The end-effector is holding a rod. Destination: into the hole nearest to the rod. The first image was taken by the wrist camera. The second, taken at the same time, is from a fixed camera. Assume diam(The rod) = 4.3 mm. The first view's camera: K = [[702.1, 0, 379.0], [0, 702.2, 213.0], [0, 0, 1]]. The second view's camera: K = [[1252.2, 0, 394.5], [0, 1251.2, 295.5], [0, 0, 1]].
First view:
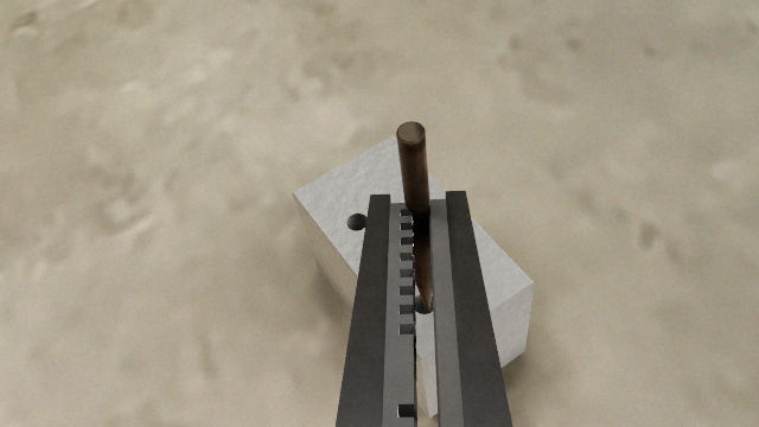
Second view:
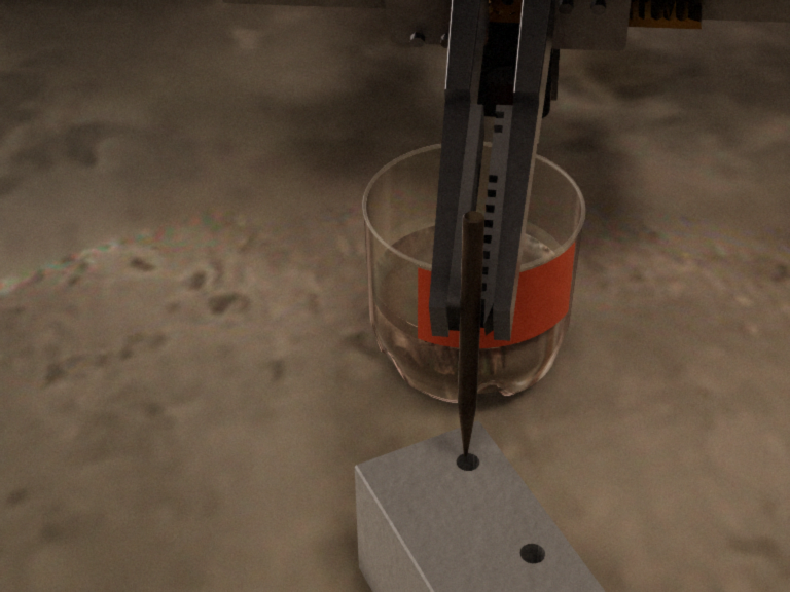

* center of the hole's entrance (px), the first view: (424, 303)
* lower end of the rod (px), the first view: (427, 309)
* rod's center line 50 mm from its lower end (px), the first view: (416, 187)
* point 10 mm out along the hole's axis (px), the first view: (421, 281)
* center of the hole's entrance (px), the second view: (467, 461)
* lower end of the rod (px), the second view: (465, 455)
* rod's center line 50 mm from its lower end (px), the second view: (471, 277)
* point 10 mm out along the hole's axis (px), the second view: (469, 431)
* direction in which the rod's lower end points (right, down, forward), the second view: [0.01, 0.81, 0.59]
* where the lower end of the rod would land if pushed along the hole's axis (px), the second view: (465, 456)
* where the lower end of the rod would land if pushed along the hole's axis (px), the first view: (427, 309)
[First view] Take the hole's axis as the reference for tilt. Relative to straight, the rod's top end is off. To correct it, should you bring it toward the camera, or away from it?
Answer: away
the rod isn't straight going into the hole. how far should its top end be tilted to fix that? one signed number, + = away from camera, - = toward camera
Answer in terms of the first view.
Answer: +4°
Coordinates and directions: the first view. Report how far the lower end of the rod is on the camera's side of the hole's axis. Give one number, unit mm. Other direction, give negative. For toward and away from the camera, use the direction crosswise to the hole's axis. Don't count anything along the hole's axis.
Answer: 2
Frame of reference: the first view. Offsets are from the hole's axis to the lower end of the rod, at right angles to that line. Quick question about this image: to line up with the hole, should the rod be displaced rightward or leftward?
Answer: It should be displaced leftward.
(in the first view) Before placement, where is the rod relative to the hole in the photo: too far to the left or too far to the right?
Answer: It's too far to the right.
